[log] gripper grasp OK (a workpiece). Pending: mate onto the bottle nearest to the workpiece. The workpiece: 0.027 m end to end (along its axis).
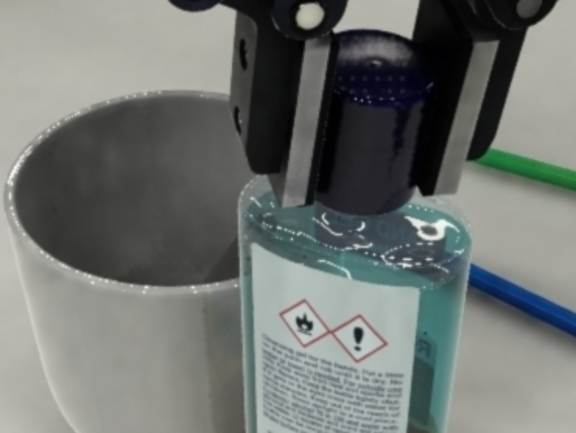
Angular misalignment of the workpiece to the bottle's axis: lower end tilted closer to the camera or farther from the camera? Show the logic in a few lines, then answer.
If it were straight, the workpiece would be seen about 55° from end-on
It's seen about 52° from end-on
Its back end leans 55 - 52 = 3° closer to the camera, so its lower end points farther from the camera
=> farther

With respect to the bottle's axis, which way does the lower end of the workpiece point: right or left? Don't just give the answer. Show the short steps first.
Lower end at (357, 177)
20 mm back along its center line: (370, 93)
If it were straight, that would be at (361, 89)
The difference has a component of 9.5 px right
At about 5.36 px/mm, that's 9.5 / 5.36 = 1.8 mm
Its back end leans asin(1.8 / 20) = 5° that way, so its lower end points left
=> left

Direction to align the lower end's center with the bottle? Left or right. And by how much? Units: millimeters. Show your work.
Lower end at (357, 177), bottle at (355, 196)
Gap along the axis ≈ 4.6 mm
Pushed straight on, it lands at (356, 196)
Its miss has a component of 1.1 px right
Scale that way ≈ 4.95 px/mm
Offset = 1.1 / 4.95 = 0.2 mm
=> 0.2 mm left
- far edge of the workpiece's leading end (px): (359, 141)
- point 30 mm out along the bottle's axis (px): (361, 62)
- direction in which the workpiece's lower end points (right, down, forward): [-0.11, 0.67, 0.73]
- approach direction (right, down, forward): [-0.03, 0.72, 0.69]
